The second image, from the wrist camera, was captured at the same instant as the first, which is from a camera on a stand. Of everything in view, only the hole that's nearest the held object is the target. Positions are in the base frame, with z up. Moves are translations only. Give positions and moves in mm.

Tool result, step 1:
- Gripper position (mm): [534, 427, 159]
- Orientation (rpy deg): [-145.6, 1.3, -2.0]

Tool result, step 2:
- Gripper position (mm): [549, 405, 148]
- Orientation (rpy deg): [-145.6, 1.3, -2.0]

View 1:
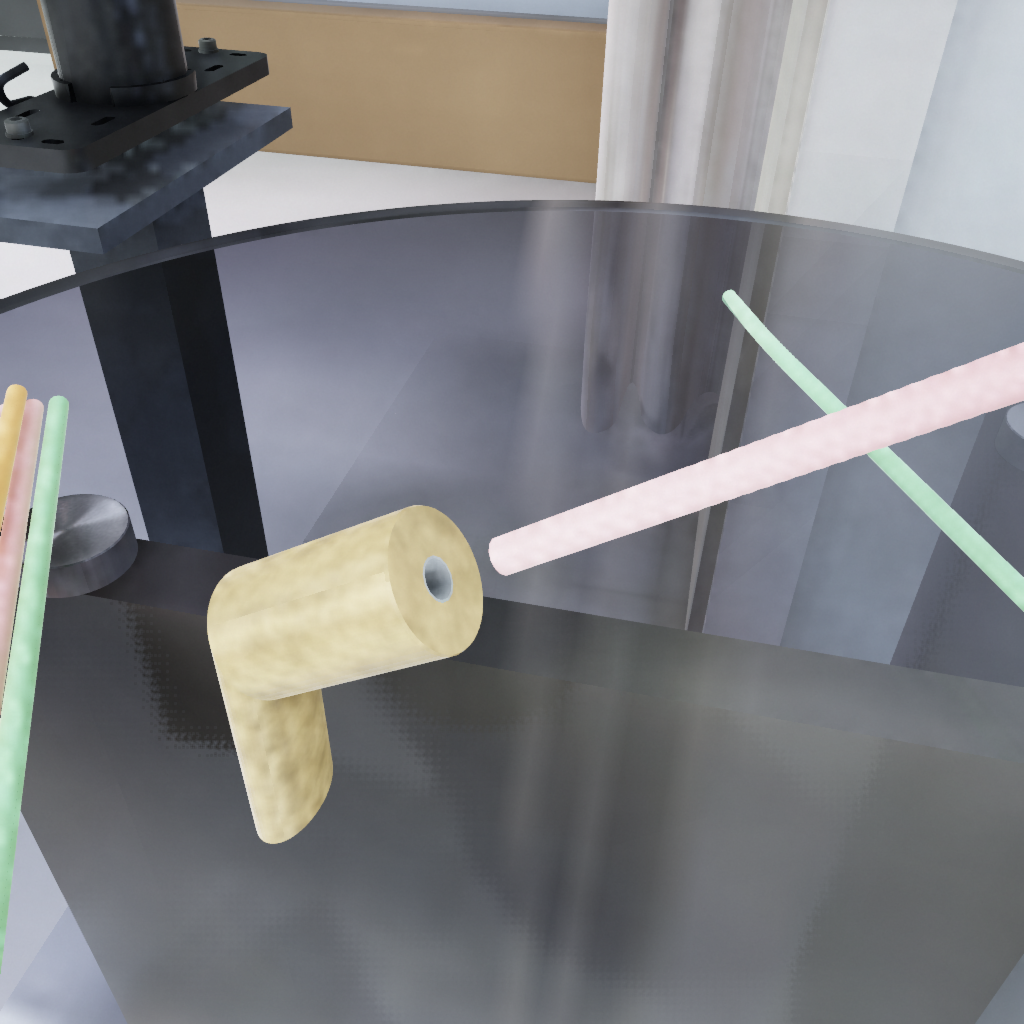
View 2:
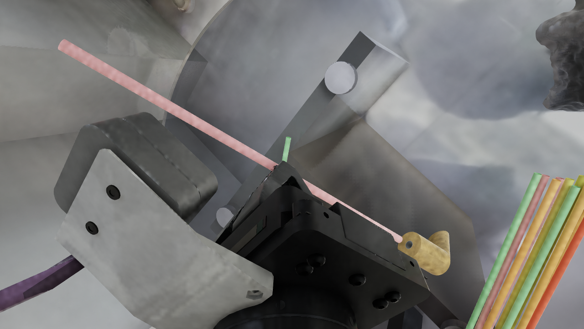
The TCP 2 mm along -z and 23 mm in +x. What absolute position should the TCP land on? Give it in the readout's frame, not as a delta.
[572, 405, 146]
